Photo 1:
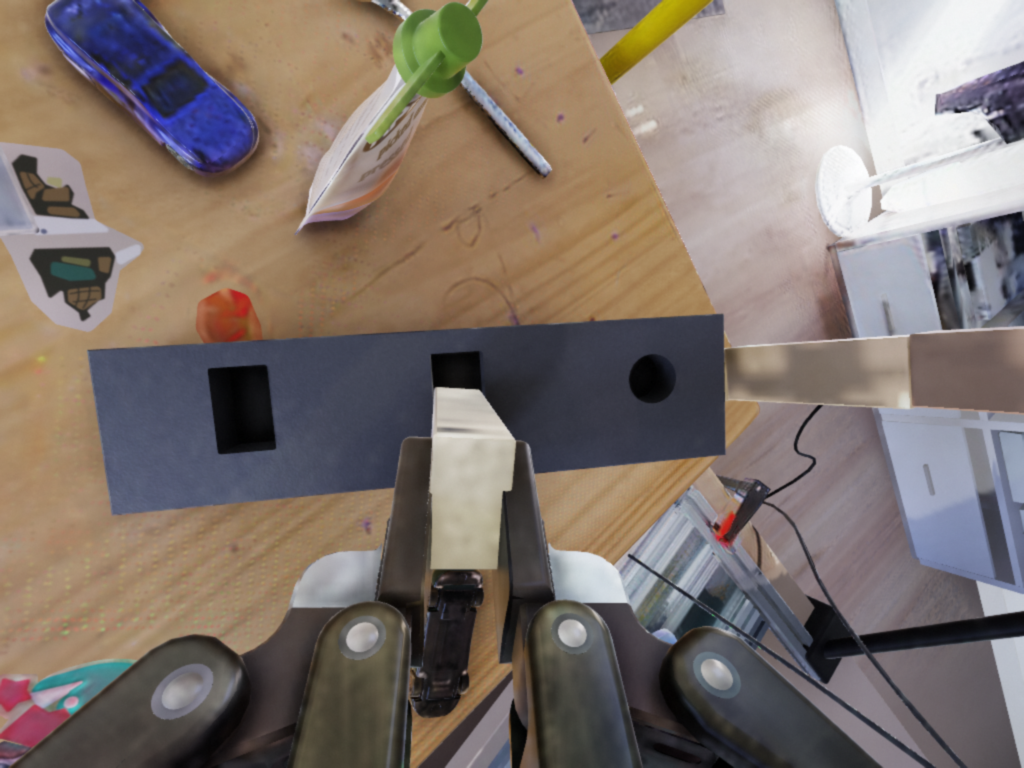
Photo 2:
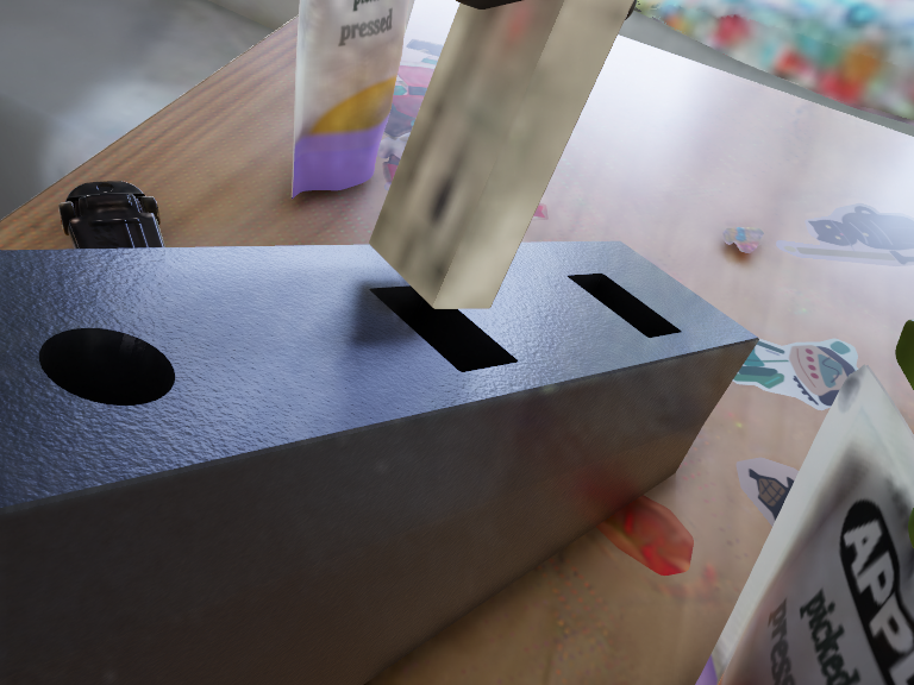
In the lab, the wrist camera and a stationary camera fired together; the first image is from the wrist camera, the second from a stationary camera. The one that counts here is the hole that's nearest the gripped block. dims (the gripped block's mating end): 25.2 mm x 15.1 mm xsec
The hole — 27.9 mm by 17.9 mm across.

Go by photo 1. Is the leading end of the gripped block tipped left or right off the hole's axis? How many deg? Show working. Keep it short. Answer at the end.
Leading end at (455, 425)
50 mm back along its center line: (463, 468)
If it were straight, that would be at (460, 464)
The difference has a component of 3.0 px right
At about 4.33 px/mm, that's 3.0 / 4.33 = 0.7 mm
Its tail end leans asin(0.7 / 50) = 1° that way, so its leading end points left
Final answer: Left, 1 degree
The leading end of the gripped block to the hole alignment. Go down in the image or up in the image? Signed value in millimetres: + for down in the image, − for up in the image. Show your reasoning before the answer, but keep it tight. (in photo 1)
Leading end at (455, 425), hole at (459, 393)
Gap along the axis ≈ 4.8 mm
Pushed straight in, it lands at (454, 422)
Its miss has a component of 29.3 px down in the image
Scale that way ≈ 2.9 px/mm
Offset = 29.3 / 2.9 = 10.1 mm
Final answer: -10.1
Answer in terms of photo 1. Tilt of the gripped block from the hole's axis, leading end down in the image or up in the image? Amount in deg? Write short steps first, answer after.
Leading end at (455, 425)
50 mm back along its center line: (463, 468)
If it were straight, that would be at (460, 464)
The difference has a component of 5.1 px down in the image
At about 4.22 px/mm, that's 5.1 / 4.22 = 1.2 mm
Its tail end leans asin(1.2 / 50) = 1° that way, so its leading end points up in the image
Final answer: Up, 1 degree
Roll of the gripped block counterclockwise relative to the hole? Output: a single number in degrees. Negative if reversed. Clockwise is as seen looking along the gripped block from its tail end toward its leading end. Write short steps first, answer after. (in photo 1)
Across its leading end, its midline runs from (432, 424) to (477, 426)
Matched to the hole, that would run from (432, 427) to (477, 423)
So it's rolled about 8° clockwise
Final answer: -8
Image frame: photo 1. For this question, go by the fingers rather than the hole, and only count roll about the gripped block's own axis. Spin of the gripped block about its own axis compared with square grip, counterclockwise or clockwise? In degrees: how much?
Clockwise, 1 degree
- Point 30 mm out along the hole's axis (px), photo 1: (462, 405)
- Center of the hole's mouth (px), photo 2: (443, 325)
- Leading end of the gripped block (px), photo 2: (428, 276)
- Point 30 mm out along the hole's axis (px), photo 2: (506, 189)
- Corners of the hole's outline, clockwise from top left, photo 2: (367, 288), (429, 284), (519, 361), (460, 372)
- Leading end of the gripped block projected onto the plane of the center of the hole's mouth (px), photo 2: (419, 296)
